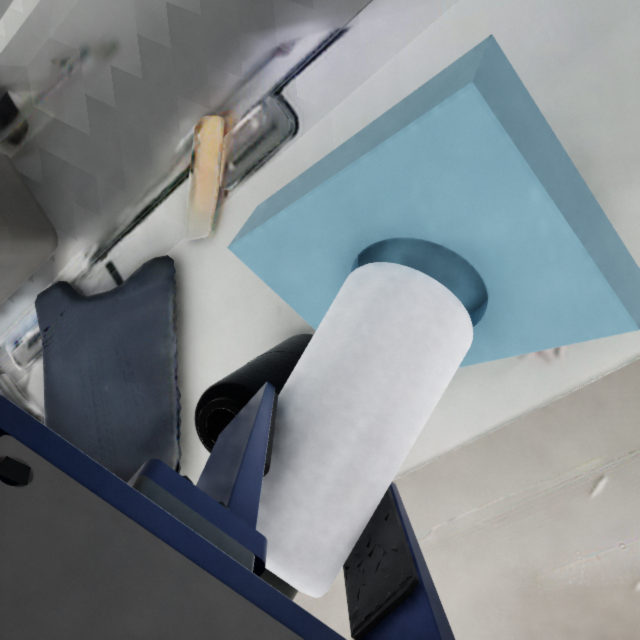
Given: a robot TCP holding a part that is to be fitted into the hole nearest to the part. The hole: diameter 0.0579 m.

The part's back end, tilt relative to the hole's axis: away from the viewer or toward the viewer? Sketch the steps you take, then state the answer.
If it were straight, the part would be seen about 50° from end-on
It's seen about 58° from end-on
Its back end leans 58 - 50 = 8° away from the viewer, so its leading end points toward the viewer
So: Away

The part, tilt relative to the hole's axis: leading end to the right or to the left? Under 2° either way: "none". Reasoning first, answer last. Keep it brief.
Leading end at (410, 307)
50 mm back along its center line: (351, 407)
If it were straight, that would be at (373, 409)
The difference has a component of 21.2 px to the left
At about 2.83 px/mm, that's 21.2 / 2.83 = 7.5 mm
Its back end leans asin(7.5 / 50) = 9° that way, so its leading end points to the right
So: Right
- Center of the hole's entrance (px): (415, 292)
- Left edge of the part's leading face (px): (353, 278)
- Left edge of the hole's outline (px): (350, 269)
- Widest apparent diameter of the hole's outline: 141 px
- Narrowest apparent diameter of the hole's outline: 95 px
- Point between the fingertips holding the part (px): (309, 461)
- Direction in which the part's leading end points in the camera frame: [0.51, -0.75, 0.43]
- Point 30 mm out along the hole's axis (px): (396, 346)
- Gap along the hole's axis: 9.1 mm
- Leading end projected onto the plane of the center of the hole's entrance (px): (415, 291)
